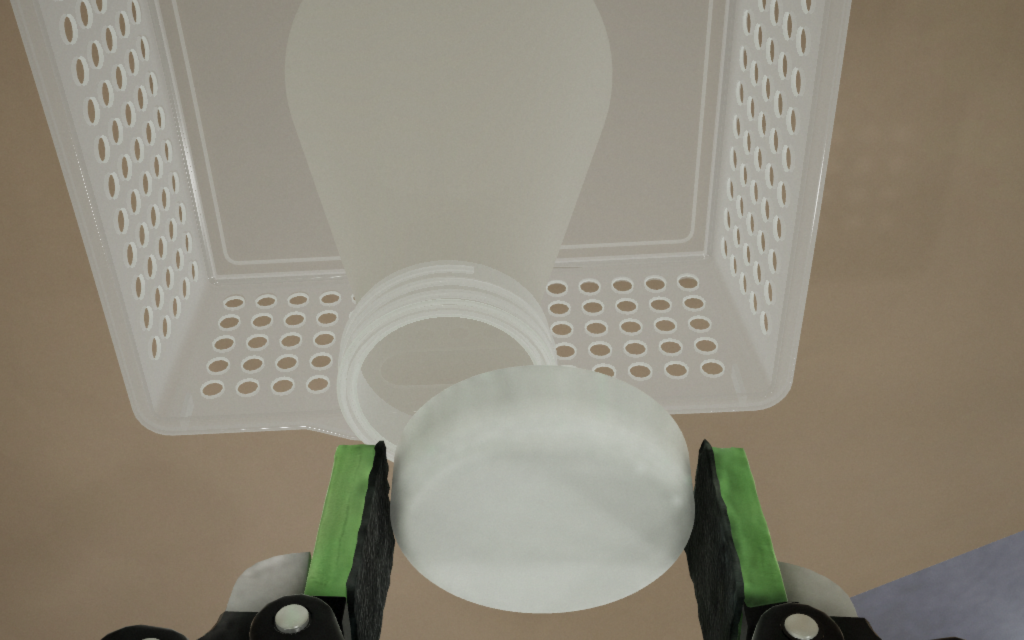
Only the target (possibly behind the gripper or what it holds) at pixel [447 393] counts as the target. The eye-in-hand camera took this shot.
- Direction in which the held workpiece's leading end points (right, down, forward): [0.01, -0.66, 0.75]
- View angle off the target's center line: 39.3 degrees
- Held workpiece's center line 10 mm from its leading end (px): (541, 511)
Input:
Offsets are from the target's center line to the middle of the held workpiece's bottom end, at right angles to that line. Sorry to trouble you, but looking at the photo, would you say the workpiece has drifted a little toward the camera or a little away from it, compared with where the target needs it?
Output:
toward
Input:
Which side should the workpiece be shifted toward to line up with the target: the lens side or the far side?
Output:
the far side
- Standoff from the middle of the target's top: 28.6 mm
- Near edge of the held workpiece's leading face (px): (540, 361)
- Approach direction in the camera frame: [-0.04, -0.58, 0.81]
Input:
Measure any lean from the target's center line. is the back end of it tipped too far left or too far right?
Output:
left
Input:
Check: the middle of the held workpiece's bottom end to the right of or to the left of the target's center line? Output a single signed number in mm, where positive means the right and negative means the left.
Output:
17.2
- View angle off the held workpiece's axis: 49.2 degrees
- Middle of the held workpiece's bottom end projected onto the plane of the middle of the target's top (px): (531, 369)
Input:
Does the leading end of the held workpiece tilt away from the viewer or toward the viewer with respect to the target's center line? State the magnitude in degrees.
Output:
6.0 degrees toward
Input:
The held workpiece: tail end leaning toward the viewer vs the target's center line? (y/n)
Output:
No
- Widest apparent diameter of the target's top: 224 px
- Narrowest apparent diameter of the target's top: 173 px
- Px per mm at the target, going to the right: 4.9
